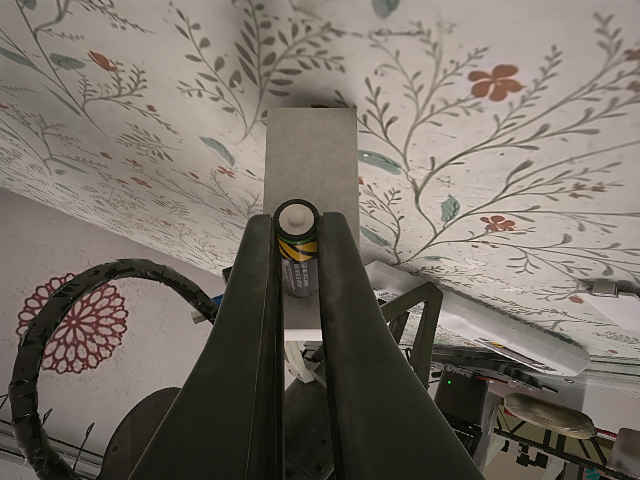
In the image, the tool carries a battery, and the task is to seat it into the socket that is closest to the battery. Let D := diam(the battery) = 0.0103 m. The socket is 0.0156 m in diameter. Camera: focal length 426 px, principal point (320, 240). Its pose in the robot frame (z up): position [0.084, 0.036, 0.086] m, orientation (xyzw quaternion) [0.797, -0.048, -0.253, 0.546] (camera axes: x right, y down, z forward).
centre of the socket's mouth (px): (299, 273)
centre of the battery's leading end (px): (303, 280)
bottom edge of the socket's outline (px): (299, 298)
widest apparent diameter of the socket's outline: 51 px
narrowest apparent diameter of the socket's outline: 49 px
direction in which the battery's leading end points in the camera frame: [0.00, 0.39, 0.92]
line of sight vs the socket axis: 13°
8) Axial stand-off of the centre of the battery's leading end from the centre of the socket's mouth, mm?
Can't tell exactly from nearly end-on: roughly 0 to 3 mm. A side view would help.
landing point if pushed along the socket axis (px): (303, 281)
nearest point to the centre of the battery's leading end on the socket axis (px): (299, 272)
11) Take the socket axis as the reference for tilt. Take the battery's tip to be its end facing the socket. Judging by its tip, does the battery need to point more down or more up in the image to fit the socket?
up
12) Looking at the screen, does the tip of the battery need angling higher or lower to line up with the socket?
Higher
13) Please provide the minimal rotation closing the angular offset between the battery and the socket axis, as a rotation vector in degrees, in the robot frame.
[5, -2, -2]
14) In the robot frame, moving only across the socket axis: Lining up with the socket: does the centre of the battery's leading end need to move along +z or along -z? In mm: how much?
2.0 mm -z
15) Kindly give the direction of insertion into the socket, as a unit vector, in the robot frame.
[-0.38, -0.93, 0.00]
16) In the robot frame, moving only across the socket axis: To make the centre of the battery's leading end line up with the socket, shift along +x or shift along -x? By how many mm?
2.0 mm -x
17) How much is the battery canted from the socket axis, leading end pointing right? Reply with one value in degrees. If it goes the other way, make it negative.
0
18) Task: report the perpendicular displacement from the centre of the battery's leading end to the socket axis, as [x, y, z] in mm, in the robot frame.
[-2.0, 0.8, -2.0]
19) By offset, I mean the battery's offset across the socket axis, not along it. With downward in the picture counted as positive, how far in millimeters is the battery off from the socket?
+2.7 mm
